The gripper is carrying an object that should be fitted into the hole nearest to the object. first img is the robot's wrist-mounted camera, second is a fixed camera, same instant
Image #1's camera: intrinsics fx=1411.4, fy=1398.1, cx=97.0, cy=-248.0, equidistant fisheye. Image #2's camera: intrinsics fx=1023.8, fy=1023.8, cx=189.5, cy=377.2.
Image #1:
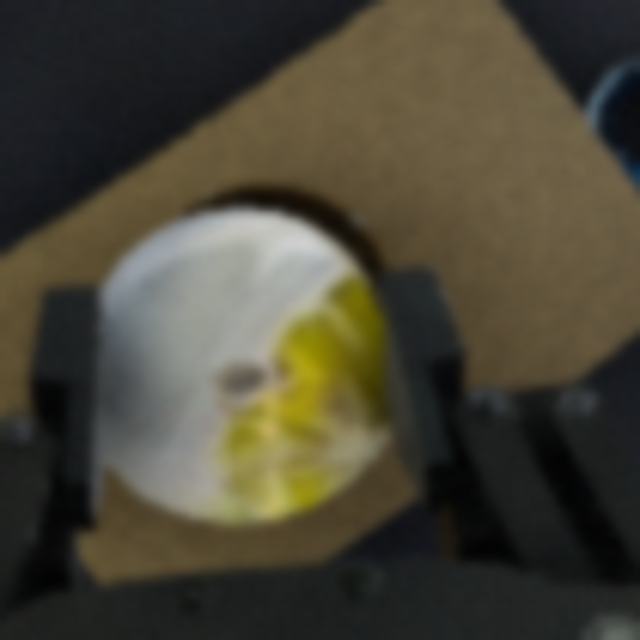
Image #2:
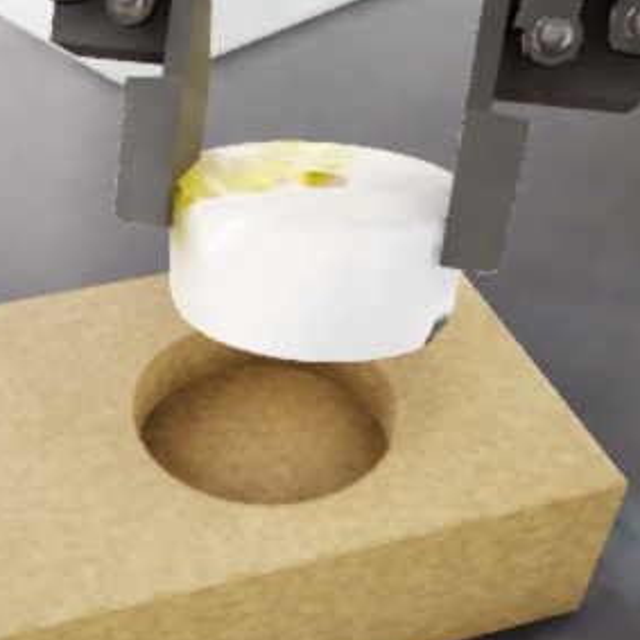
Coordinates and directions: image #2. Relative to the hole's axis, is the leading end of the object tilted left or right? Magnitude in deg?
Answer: left, 1°

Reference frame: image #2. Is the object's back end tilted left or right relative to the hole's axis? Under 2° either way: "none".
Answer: none

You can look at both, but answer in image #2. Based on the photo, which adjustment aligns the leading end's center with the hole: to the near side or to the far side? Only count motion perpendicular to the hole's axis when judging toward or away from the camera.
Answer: near side

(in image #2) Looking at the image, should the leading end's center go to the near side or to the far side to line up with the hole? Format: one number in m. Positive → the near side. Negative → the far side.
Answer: 0.0023

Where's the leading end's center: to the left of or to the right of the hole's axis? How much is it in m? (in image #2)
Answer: right, 0.0060 m

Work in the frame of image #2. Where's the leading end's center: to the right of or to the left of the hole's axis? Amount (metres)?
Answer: right, 0.0060 m

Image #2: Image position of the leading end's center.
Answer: [308, 299]

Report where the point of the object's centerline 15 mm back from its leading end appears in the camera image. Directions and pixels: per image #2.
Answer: [317, 200]

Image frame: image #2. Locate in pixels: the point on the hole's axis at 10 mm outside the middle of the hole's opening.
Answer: [265, 356]

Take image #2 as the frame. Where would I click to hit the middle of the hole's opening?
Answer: [263, 403]

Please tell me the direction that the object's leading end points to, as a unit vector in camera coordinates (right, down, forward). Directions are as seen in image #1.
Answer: [0.04, 0.10, 0.99]

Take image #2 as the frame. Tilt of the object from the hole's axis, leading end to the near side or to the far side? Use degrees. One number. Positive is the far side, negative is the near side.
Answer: -15

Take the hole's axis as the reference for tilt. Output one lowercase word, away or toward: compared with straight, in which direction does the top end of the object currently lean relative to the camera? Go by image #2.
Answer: away

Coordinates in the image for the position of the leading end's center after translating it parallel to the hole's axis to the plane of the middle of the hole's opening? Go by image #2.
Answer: [301, 395]

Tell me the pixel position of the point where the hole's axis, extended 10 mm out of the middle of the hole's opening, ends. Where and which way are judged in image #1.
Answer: [270, 316]

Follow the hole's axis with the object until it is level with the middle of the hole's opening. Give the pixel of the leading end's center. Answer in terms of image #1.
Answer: [232, 337]

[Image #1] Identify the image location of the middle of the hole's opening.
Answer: [267, 313]

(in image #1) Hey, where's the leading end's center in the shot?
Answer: [236, 345]

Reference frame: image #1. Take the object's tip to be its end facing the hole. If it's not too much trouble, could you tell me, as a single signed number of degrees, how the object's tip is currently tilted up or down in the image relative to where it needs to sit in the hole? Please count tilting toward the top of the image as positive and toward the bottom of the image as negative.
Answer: +15°
